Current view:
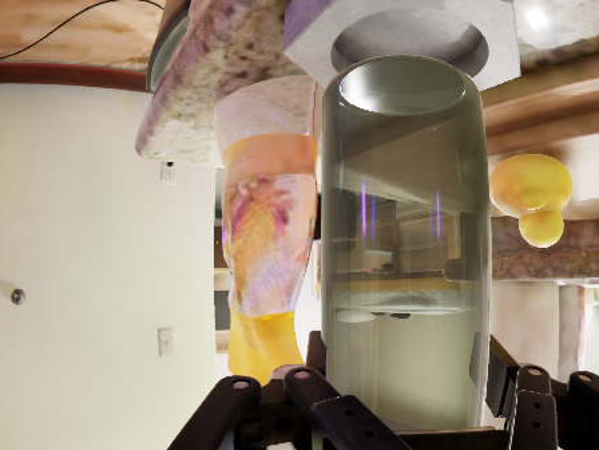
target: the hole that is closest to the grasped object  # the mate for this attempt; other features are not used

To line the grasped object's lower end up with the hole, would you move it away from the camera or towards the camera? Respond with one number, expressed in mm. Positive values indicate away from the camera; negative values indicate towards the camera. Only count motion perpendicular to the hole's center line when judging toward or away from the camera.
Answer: -1.2

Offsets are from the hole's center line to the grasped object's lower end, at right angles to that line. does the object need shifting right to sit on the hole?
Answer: yes

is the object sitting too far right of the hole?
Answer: no

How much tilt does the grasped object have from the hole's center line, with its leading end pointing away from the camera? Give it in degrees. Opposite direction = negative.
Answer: -2

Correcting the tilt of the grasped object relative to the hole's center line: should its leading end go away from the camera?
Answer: yes

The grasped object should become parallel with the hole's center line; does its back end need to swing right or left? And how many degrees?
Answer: right, 1°
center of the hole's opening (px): (410, 57)
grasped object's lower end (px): (401, 89)
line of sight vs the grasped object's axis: 61°
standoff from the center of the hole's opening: 16.9 mm
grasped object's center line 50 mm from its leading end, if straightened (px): (407, 195)
